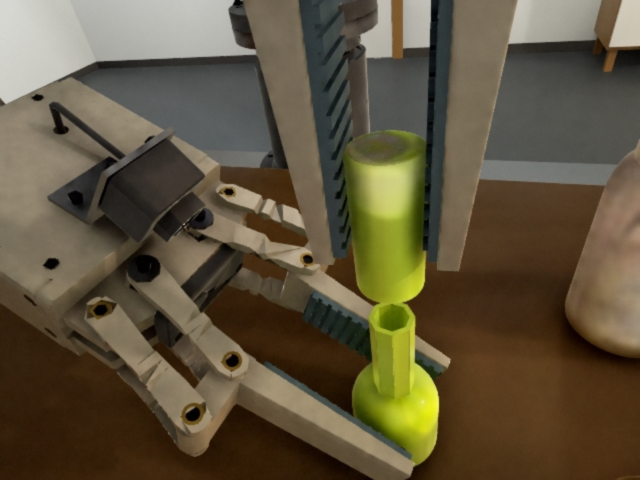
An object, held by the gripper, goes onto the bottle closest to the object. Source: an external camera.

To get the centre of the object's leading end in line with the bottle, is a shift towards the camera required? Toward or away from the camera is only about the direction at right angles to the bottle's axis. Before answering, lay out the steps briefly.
Bottom at [390, 281], bottle at [391, 316]
Gap along the axis ≈ 17.2 mm
Pushed straight on, it lands at [391, 325]
Its miss has a component of 8.8 px towards the camera
Scale that way ≈ 2.8 px/mm
Offset = 8.8 / 2.8 = 3.1 mm
Final answer: no
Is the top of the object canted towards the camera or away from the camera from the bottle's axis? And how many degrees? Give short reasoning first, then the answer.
If it were straight, the object would be seen about 45° from end-on
It's seen about 46° from end-on
Its top leans 46 - 45 = 1° away from the camera, so its bottom points towards the camera
Final answer: away, 1 degree
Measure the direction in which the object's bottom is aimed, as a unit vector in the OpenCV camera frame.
[0.13, 0.78, 0.61]
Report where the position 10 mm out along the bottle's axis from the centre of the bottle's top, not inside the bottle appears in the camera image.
[391, 292]
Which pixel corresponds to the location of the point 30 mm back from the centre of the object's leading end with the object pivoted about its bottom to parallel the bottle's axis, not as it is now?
[387, 177]
